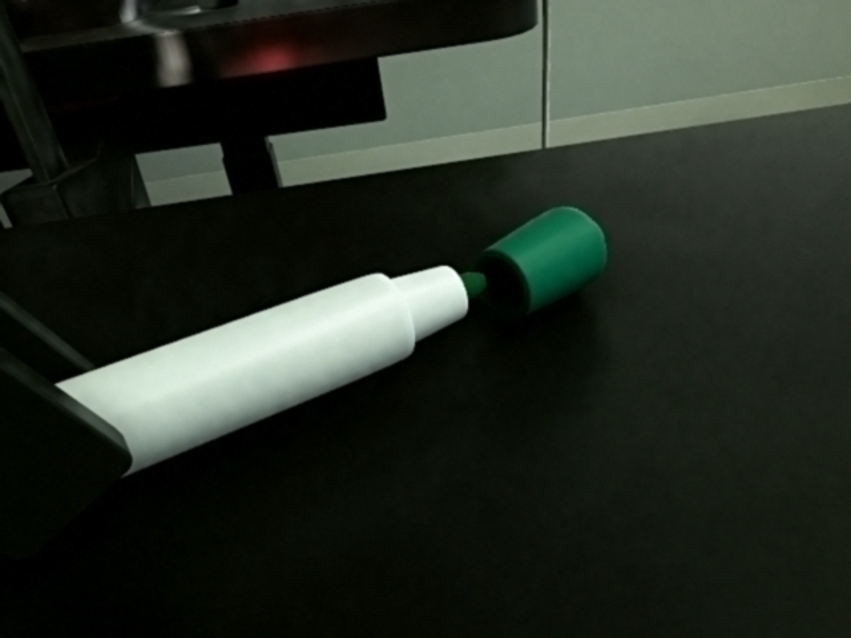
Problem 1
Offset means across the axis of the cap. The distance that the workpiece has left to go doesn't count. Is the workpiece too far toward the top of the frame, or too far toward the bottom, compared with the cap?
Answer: Too far toward the top

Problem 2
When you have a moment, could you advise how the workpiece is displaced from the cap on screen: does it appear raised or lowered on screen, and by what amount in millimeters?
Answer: Raised, 2.7 mm

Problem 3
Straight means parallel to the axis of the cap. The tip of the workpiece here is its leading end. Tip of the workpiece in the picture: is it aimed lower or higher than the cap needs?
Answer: lower

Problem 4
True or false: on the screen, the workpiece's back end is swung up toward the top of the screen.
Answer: True

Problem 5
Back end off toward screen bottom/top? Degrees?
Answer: Toward screen top, 7°

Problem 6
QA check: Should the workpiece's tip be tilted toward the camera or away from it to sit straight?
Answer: The tip should be tilted 6° away from the camera.

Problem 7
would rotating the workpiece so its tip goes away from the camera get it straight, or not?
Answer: yes

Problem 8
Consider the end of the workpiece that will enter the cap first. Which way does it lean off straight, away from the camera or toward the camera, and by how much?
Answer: Toward the camera, 6°
